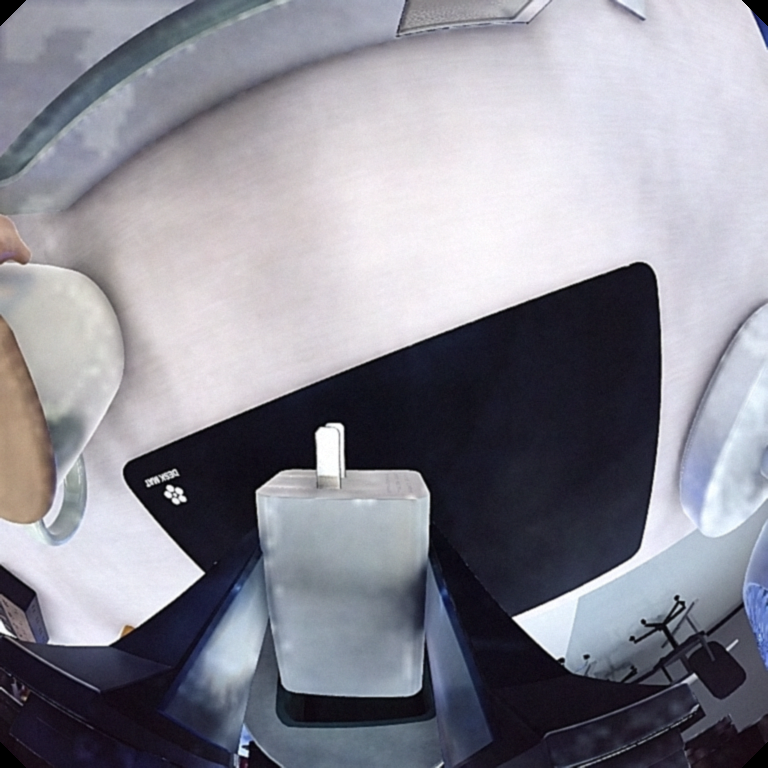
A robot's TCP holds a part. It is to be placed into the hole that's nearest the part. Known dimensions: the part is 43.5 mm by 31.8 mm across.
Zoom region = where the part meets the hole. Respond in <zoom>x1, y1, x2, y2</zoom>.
<zoom>110, 318, 560, 768</zoom>
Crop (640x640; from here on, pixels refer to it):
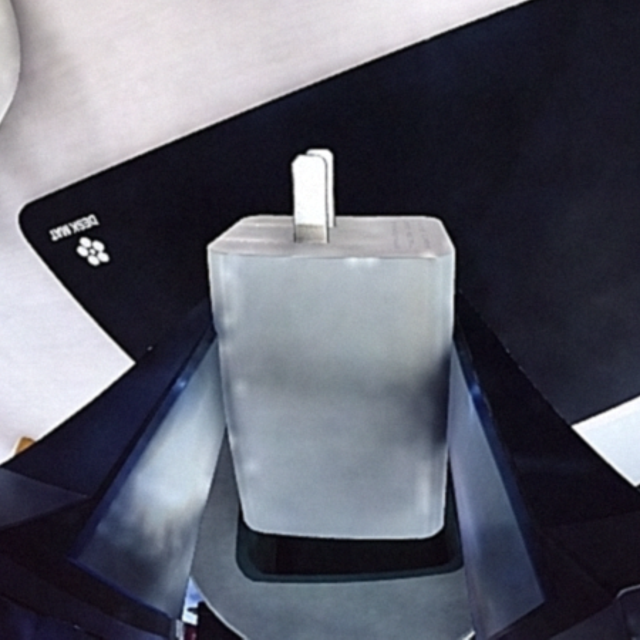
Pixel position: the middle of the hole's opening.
(350, 505)
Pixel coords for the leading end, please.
(346, 494)
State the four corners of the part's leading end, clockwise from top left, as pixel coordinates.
(267, 451), (434, 454), (447, 539), (239, 532)
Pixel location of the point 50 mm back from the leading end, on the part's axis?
(337, 310)
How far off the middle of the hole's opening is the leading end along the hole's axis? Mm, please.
7.0 mm
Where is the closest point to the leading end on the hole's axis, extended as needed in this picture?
(347, 495)
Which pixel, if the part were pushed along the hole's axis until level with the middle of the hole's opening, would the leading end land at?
(349, 504)
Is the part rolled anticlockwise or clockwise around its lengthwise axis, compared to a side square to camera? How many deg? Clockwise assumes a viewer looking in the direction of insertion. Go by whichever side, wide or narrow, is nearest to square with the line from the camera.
Clockwise, 5.6°
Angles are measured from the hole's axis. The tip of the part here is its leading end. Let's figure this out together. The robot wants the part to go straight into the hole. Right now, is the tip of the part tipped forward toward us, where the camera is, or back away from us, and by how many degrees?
Forward toward us, 23.7 degrees.
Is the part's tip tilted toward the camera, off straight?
Yes.
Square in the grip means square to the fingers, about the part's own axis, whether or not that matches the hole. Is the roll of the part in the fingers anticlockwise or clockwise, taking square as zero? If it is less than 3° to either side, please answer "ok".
ok
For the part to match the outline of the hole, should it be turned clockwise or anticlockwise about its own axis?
Anticlockwise
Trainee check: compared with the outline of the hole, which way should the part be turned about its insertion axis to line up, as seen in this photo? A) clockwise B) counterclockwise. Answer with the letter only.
B
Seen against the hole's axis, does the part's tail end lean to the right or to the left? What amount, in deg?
Right, 7.5°
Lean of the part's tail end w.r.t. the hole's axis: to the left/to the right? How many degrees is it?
Right, 7.5°
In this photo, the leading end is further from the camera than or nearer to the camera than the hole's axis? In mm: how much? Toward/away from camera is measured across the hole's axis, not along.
Further, 0.3 mm
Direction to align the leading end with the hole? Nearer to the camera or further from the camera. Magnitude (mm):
Nearer, 0.3 mm
